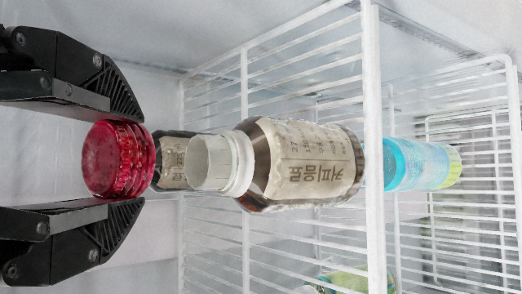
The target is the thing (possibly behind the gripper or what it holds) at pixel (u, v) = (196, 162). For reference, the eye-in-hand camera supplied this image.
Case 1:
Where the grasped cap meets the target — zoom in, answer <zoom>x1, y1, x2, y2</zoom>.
<zoom>60, 80, 270, 290</zoom>
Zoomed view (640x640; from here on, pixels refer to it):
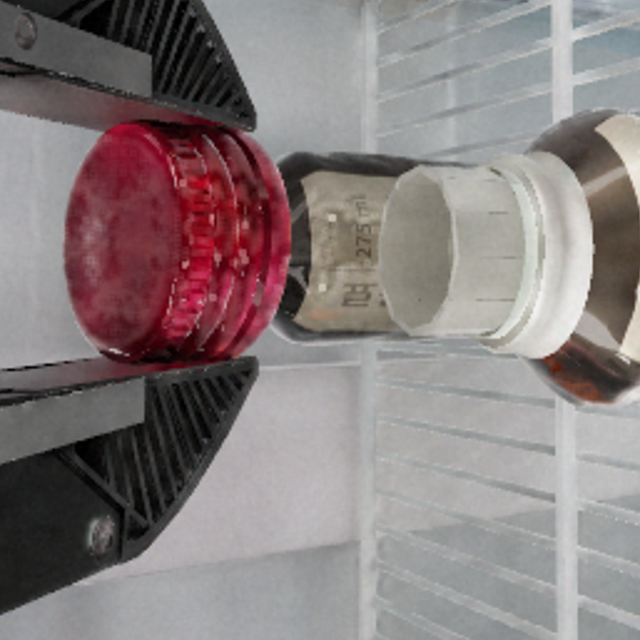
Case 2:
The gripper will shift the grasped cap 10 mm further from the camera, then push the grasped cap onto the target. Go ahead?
Not yet. Swing the grasped cap's rear end 14° further from the camera, pivoting on its leading end. Then make that move, and guide it straight on.
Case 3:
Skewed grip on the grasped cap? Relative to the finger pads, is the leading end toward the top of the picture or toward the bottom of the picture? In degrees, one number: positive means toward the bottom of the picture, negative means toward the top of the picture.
1
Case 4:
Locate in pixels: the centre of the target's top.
[415, 250]
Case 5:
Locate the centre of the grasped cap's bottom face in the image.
[227, 244]
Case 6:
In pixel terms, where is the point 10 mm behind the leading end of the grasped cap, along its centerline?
[170, 242]
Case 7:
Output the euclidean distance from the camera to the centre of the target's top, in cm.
21.6 cm
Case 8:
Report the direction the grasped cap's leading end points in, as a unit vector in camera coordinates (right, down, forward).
[0.61, 0.05, 0.79]
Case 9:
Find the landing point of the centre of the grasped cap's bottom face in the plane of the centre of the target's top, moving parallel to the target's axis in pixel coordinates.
[440, 248]
